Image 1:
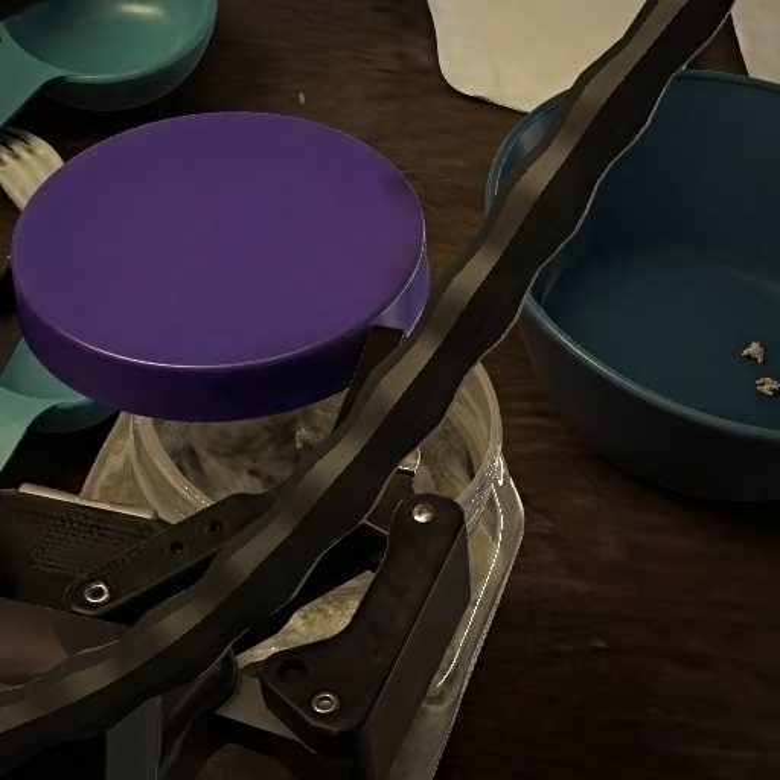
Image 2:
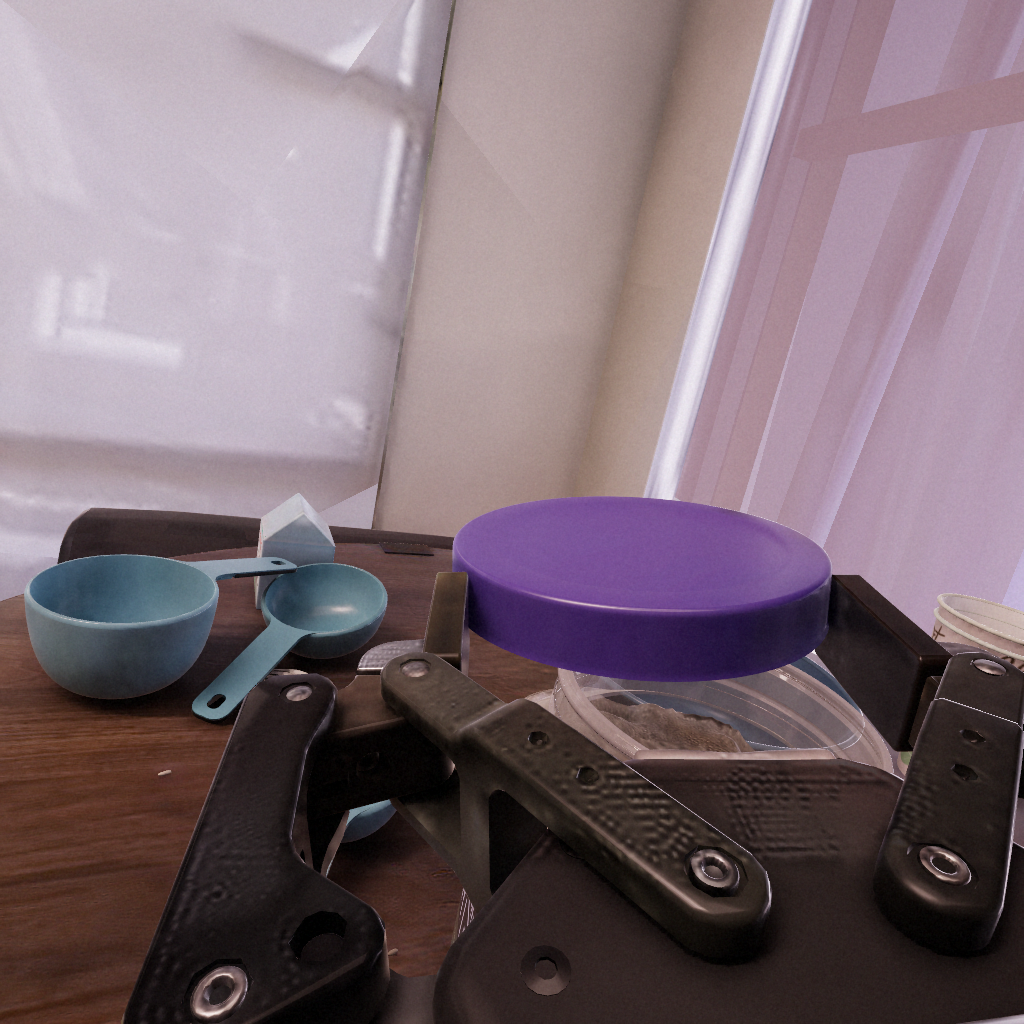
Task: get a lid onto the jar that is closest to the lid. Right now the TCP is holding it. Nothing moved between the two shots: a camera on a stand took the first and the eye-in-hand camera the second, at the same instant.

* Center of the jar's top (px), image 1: [322, 401]
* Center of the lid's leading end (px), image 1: [223, 280]
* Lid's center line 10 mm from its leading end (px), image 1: [219, 246]
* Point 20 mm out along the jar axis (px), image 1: [335, 341]
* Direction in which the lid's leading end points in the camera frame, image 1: [0.03, 0.74, 0.68]
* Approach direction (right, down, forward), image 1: [-0.17, 0.68, 0.71]
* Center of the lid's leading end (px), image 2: [631, 591]
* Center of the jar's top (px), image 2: [721, 694]
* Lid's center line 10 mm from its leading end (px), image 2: [633, 555]
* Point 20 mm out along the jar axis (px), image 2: [743, 626]
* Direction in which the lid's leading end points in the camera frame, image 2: [-0.01, 0.97, 0.26]
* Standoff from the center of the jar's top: 21.5 mm
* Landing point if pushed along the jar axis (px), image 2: [611, 663]
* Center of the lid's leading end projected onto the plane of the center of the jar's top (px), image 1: [213, 345]
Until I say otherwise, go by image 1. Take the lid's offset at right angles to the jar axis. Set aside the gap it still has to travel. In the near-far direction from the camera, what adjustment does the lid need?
Move it nearer the camera.
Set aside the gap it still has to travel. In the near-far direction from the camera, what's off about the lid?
It's too far from the camera.
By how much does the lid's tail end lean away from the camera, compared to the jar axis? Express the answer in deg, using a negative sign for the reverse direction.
3
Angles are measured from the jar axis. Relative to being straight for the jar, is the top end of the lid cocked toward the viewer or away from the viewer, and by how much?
Away from the viewer, 3°
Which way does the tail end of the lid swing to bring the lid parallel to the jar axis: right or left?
Right
